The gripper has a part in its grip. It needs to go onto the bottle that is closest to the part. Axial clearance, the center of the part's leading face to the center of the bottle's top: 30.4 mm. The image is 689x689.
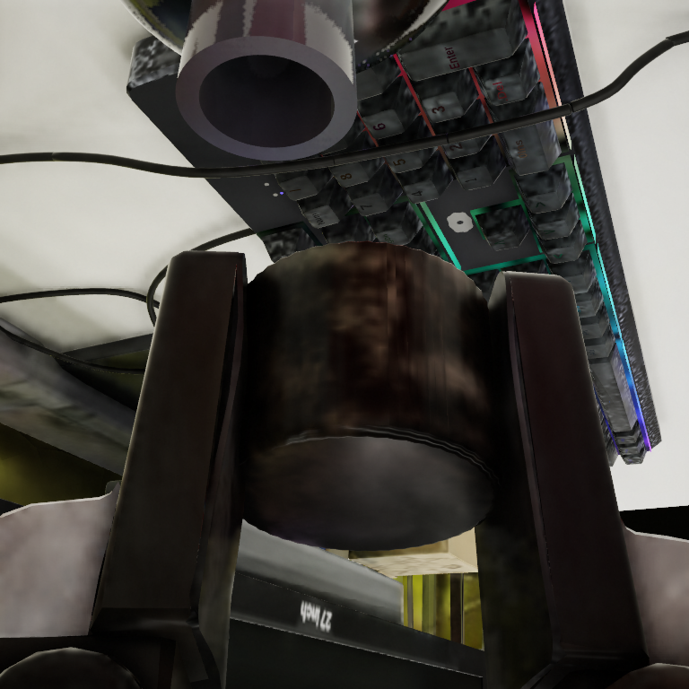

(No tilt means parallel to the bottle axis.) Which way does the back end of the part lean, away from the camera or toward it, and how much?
Toward the camera, 10 degrees.
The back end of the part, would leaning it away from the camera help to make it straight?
Yes
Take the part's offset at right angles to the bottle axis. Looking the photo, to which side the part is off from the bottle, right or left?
Right
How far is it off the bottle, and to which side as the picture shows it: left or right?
12 mm to the right
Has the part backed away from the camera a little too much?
No
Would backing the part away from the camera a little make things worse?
No
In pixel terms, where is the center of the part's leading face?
(362, 325)
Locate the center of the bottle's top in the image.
(266, 105)
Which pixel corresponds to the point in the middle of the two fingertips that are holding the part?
(363, 314)
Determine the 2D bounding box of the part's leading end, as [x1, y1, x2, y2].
[234, 239, 490, 392]
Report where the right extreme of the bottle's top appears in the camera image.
(357, 110)
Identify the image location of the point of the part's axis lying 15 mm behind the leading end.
(360, 450)
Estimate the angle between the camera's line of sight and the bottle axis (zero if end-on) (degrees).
49
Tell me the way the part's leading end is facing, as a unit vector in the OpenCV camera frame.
[0.02, -0.81, 0.59]
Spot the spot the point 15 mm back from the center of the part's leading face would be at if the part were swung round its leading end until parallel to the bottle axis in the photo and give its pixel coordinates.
(360, 461)
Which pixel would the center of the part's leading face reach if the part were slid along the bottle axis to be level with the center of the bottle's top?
(364, 103)
